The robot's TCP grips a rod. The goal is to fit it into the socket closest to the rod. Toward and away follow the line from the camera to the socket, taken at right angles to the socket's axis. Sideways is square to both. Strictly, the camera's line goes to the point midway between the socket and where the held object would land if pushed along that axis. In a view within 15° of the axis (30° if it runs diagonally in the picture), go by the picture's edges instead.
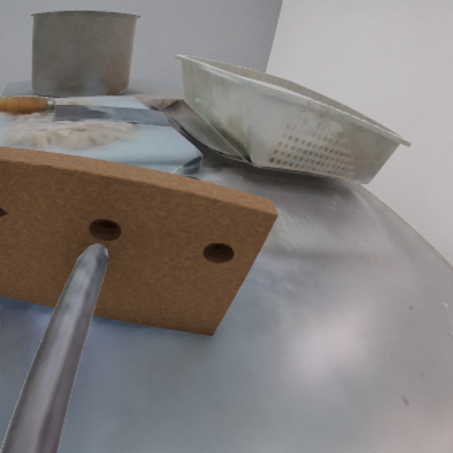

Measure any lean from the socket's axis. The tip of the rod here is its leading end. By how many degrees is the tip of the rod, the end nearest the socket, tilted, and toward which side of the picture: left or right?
2° to the right
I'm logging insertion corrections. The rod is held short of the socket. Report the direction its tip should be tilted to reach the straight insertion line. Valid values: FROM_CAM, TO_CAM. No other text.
TO_CAM
